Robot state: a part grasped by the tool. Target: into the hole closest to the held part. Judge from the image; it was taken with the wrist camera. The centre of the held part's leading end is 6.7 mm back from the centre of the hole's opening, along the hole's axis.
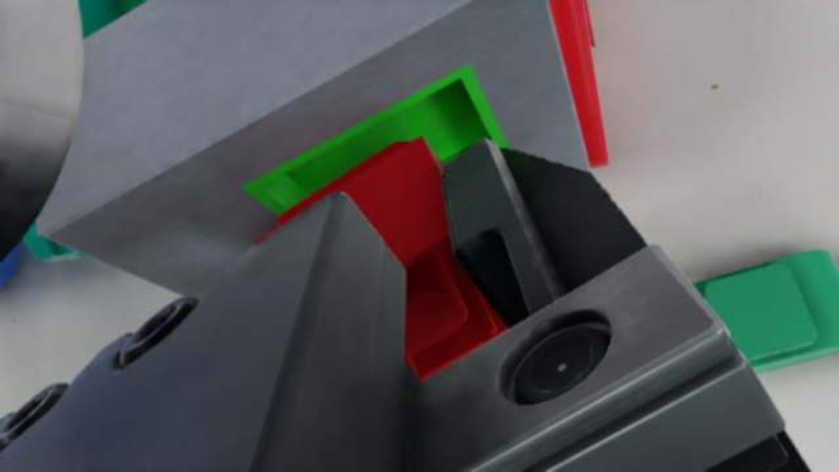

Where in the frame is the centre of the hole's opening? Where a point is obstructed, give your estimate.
[397, 180]
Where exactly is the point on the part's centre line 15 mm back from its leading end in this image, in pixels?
[402, 284]
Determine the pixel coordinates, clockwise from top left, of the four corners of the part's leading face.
[268, 220], [406, 132], [472, 216], [352, 288]
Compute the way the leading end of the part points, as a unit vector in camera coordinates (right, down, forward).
[-0.31, -0.72, 0.62]
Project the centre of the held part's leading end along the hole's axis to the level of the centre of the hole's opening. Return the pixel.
[364, 186]
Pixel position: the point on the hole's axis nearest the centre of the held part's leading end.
[410, 211]
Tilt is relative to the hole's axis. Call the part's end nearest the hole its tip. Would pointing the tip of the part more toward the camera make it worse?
No
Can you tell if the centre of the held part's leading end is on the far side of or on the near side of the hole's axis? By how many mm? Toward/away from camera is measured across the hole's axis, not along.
2.2 mm to the near side
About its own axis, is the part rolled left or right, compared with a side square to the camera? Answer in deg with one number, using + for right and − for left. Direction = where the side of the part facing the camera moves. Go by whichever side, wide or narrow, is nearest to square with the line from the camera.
-16
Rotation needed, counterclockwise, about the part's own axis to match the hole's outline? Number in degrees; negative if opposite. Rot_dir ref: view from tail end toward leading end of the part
-4
